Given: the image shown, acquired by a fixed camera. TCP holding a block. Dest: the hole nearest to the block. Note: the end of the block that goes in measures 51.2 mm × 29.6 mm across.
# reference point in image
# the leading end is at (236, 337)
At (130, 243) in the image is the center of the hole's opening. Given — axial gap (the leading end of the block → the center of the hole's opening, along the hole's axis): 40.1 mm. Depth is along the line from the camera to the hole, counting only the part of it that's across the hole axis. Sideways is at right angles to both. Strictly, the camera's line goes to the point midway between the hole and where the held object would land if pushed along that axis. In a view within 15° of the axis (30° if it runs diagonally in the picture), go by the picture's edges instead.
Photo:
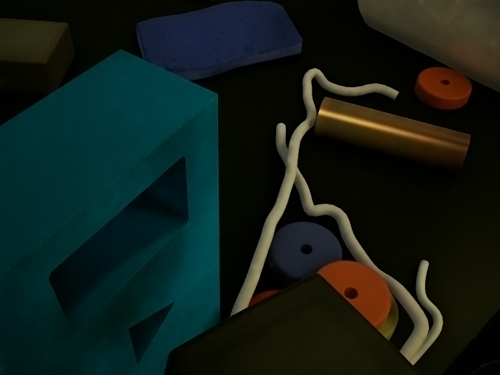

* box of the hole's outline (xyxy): [47, 154, 189, 337]
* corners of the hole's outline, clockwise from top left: (47, 275), (185, 154), (189, 220), (72, 337)
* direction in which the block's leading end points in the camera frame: [-0.61, -0.60, 0.51]
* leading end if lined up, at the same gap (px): (244, 315)
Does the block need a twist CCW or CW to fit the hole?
It needs a 13° twist CCW.
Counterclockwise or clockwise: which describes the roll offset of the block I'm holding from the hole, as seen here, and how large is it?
Clockwise, 13°.
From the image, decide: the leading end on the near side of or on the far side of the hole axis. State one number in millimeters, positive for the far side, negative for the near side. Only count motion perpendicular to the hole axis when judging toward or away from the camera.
4
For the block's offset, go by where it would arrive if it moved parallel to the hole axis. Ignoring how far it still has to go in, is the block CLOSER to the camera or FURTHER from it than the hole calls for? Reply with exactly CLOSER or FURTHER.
FURTHER
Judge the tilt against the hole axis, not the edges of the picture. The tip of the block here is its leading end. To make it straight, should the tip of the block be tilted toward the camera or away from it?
The tip should be tilted 7° toward the camera.
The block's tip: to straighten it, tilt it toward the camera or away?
Toward, by 7°.
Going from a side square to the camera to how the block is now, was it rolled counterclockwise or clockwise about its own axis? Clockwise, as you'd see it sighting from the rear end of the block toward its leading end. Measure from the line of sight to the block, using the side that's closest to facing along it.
clockwise
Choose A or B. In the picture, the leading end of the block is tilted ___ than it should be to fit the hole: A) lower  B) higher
B
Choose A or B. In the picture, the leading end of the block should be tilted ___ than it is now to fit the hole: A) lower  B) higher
A
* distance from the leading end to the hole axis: 7 mm
